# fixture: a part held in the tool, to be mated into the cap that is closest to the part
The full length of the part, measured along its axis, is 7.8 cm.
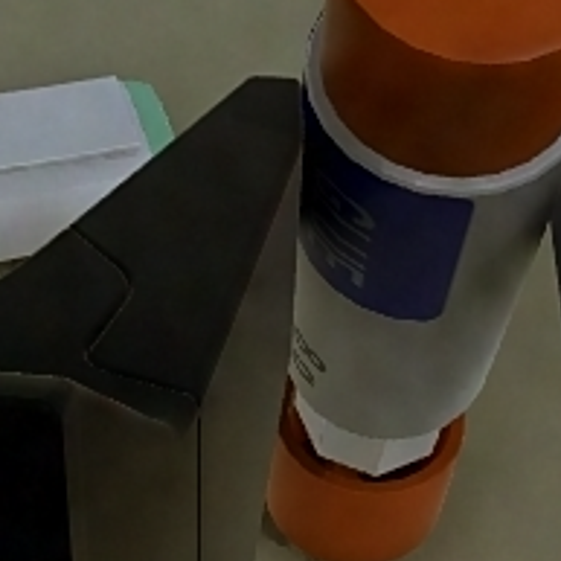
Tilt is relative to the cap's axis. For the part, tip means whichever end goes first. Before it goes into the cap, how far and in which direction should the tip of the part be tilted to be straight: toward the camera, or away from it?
13° toward the camera
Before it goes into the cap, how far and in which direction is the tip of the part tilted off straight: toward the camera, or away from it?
13° away from the camera
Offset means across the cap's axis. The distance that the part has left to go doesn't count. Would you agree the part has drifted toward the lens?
Yes
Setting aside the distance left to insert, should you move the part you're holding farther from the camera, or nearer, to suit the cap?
Farther
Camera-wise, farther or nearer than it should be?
Nearer
